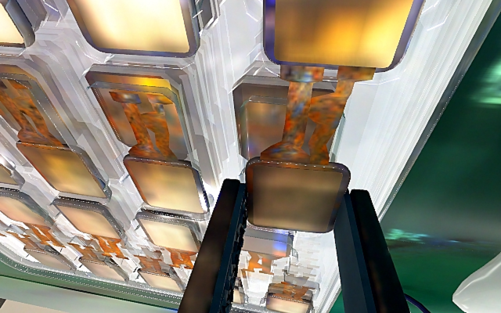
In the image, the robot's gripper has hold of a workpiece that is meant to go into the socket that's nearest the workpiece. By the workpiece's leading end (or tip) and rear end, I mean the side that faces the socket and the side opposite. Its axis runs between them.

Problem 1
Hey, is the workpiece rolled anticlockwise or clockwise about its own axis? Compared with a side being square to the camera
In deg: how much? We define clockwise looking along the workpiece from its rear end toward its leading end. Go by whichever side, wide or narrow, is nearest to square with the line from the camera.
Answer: 4 degrees clockwise

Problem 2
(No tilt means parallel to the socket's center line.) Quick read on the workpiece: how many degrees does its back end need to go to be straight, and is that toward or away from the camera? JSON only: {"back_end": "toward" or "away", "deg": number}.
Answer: {"back_end": "away", "deg": 5}

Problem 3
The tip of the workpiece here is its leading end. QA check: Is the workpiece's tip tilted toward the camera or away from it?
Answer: The tip is tilted 5° away from the camera.

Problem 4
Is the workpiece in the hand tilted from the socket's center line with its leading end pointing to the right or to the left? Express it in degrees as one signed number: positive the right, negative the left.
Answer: -3

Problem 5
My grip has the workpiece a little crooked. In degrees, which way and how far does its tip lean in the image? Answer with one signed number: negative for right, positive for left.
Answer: 3°

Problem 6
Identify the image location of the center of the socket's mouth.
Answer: (284, 184)

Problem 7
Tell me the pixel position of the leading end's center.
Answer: (293, 196)

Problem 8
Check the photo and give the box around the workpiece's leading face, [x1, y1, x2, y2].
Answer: [245, 154, 353, 230]

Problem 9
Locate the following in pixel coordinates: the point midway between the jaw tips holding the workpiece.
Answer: (292, 205)

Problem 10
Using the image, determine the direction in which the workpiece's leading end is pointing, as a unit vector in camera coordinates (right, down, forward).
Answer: [0.13, -0.69, 0.71]

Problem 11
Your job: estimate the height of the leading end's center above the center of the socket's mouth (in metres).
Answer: 0.0050

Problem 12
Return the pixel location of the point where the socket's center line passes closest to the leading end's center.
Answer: (283, 195)

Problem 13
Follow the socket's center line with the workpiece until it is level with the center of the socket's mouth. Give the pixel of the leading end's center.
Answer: (294, 185)
